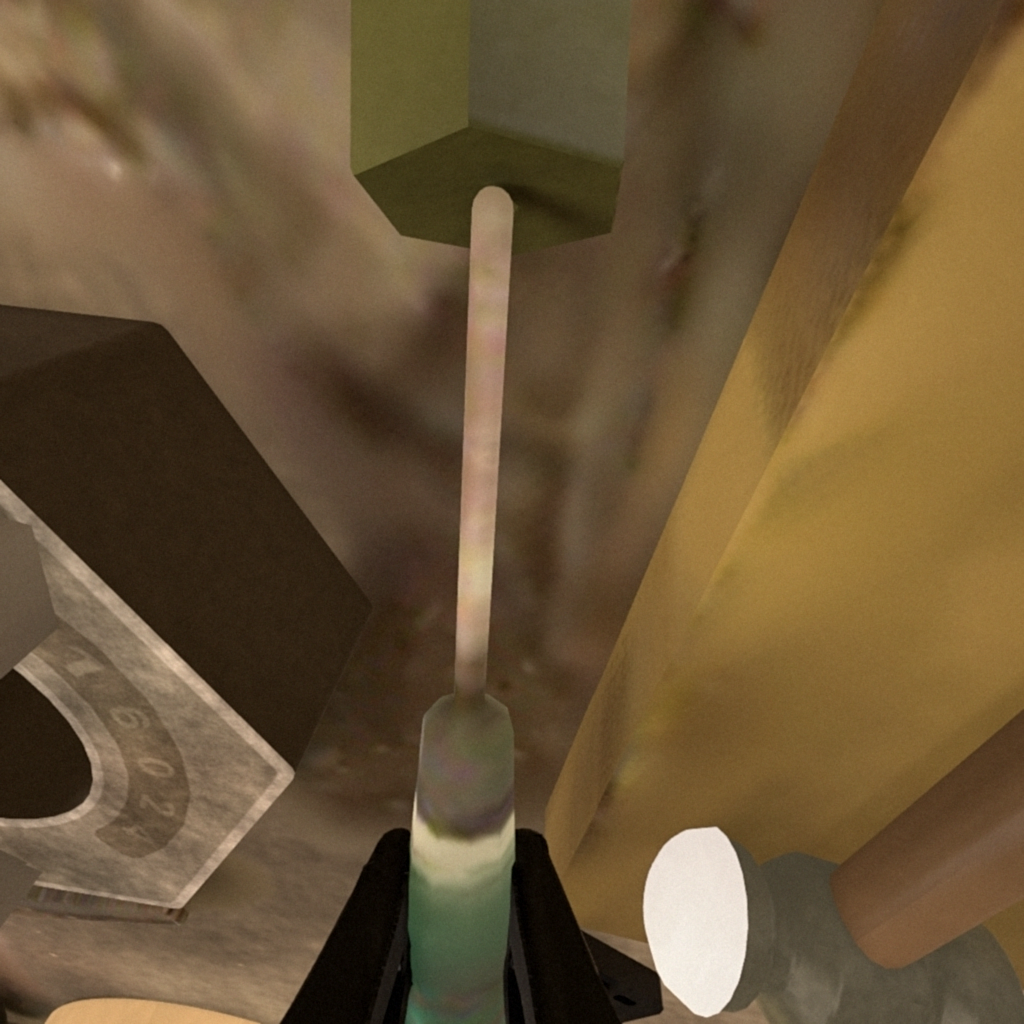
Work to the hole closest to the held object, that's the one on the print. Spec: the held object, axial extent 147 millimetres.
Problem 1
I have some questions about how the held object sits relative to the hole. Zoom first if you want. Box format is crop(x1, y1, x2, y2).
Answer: crop(320, 70, 750, 500)
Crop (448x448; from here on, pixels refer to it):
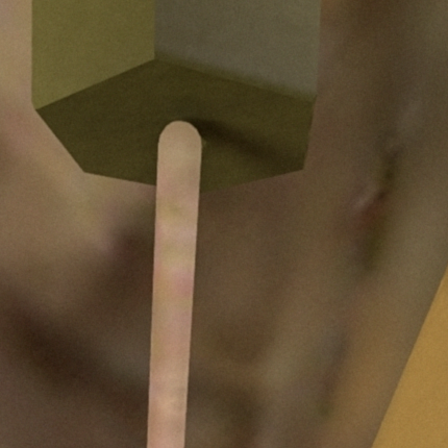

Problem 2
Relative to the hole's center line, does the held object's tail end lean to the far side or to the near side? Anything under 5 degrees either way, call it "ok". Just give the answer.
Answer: far side

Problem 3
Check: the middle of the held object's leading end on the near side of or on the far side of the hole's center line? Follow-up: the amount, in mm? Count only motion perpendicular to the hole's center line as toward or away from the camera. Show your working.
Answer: Leading end at [181, 121], hole at [182, 142]
Gap along the axis ≈ 0.5 mm
Pushed straight in, it lands at [181, 115]
Its miss has a component of 27.4 px to the near side
Scale that way ≈ 4.9 px/mm
Offset = 27.4 / 4.9 = 5.6 mm
Final answer: near side, 5.6 mm

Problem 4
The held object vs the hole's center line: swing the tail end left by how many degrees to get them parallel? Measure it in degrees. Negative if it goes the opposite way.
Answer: -1

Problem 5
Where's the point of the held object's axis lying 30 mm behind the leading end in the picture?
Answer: [165, 437]

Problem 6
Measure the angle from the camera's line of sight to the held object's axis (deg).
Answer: 79 degrees

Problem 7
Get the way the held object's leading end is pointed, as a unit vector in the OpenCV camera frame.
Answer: [0.07, -0.94, -0.33]

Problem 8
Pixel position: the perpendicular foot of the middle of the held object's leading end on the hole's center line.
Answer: [181, 148]
